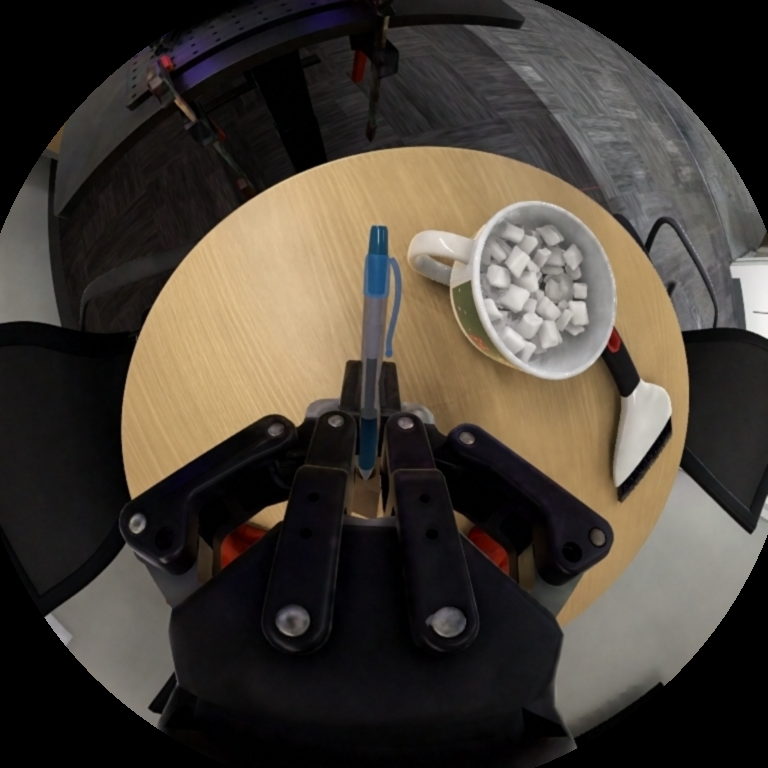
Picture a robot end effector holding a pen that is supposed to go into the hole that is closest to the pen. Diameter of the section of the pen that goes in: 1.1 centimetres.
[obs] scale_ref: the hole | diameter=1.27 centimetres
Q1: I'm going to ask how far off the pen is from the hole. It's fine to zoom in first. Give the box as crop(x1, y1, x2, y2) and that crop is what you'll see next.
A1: crop(320, 430, 420, 530)
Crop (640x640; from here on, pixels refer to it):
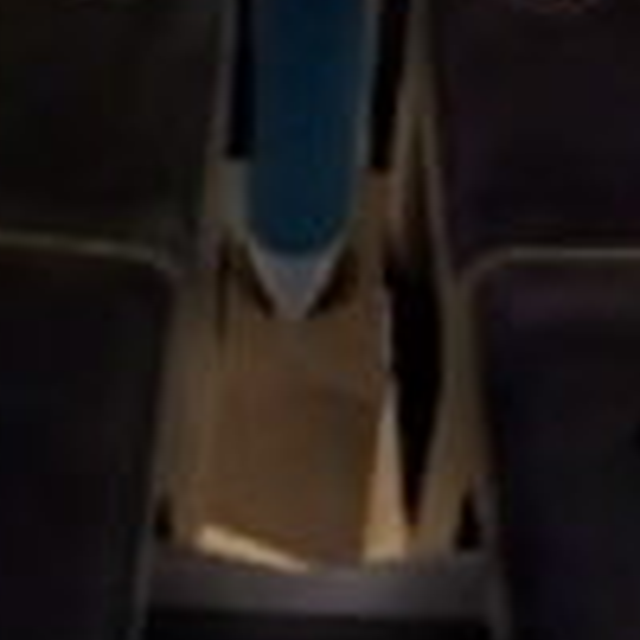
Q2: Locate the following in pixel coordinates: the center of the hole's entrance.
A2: (296, 266)
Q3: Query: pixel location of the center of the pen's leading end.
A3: (291, 314)
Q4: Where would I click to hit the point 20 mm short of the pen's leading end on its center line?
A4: (298, 177)
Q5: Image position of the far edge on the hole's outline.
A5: (298, 218)
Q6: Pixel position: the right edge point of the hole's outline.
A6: (360, 270)
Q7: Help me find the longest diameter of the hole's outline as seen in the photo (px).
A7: 129
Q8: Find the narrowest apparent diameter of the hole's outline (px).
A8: 98
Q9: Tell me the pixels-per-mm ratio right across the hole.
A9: 10.2
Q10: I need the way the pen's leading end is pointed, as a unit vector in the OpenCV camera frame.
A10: [-0.08, 0.83, 0.55]
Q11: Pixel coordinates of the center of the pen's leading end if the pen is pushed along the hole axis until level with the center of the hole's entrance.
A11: (291, 320)
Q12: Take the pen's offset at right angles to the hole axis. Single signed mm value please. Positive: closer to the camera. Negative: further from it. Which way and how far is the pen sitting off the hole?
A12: 6.8
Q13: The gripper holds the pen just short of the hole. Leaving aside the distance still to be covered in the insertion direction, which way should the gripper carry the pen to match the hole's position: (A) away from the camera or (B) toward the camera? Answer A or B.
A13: A
